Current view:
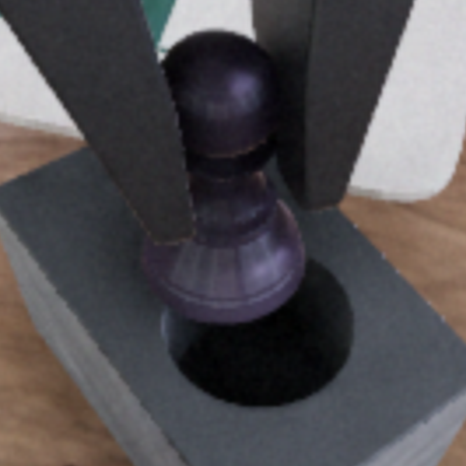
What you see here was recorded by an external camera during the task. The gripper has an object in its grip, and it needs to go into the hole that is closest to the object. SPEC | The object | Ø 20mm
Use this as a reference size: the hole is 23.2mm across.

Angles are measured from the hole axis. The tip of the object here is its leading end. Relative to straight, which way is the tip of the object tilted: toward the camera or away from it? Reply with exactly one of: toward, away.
toward

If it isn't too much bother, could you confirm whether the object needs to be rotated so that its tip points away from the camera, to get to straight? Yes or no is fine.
Yes

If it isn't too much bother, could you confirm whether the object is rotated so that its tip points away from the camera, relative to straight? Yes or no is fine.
No

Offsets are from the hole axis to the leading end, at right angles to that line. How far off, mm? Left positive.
4.6 mm

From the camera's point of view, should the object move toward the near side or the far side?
Toward the near side.

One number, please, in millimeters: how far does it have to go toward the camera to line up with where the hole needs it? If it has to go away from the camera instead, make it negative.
+8.4 mm

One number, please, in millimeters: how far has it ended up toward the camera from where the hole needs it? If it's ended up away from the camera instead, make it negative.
-8.4 mm
